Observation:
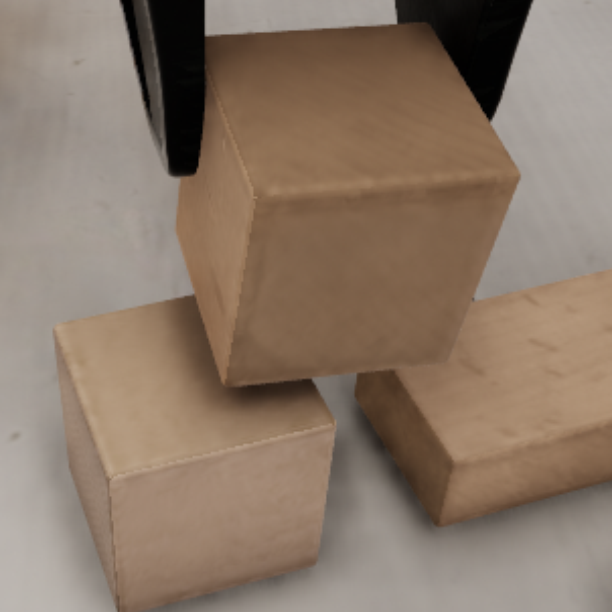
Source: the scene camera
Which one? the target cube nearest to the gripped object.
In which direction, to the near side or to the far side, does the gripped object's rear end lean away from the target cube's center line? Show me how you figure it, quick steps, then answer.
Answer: Leading end at (305, 295)
30 mm back along its center line: (350, 100)
If it were straight, that would be at (325, 89)
The difference has a component of 9.6 px to the near side
At about 4.7 px/mm, that's 9.6 / 4.7 = 2.0 mm
Its rear end leans asin(2.0 / 30) = 4° that way, so its leading end points to the far side
Final answer: Near side
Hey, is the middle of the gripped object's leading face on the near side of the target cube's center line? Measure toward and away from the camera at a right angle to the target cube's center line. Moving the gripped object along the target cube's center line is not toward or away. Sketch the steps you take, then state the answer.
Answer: Leading end at (305, 295), target cube at (188, 369)
Gap along the axis ≈ 4.7 mm
Pushed straight on, it lands at (303, 321)
Its miss has a component of 52.3 px to the far side
Scale that way ≈ 5.08 px/mm
Offset = 52.3 / 5.08 = 10.3 mm
Final answer: No
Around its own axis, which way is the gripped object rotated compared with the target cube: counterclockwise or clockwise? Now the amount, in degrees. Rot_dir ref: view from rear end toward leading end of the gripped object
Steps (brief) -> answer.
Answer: Across its leading end, its midline runs from (196, 306) to (411, 284)
Matched to the target cube, that would run from (199, 313) to (407, 277)
So it's rolled about 5° clockwise
Final answer: 5° clockwise
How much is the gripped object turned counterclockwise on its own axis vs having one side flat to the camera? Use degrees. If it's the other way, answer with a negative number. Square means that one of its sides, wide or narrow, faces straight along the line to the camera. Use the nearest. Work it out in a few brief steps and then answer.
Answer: Across its leading end, its midline runs from (196, 306) to (411, 284)
Square to the camera, that would run from (196, 272) to (417, 318)
So it's rolled about 25° counterclockwise
Final answer: 25
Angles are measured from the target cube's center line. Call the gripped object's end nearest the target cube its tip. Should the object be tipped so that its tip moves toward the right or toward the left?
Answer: Its tip should move toward the right.
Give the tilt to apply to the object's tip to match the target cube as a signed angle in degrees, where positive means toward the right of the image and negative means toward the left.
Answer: +5°
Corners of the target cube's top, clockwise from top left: (49, 321), (257, 276), (341, 422), (106, 479)
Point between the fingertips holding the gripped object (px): (294, 98)
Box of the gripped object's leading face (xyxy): [173, 212, 450, 391]
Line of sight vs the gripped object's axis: 47°
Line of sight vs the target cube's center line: 46°
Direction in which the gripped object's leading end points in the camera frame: [-0.05, 0.61, 0.79]
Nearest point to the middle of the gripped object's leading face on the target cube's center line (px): (187, 342)
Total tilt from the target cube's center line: 6°
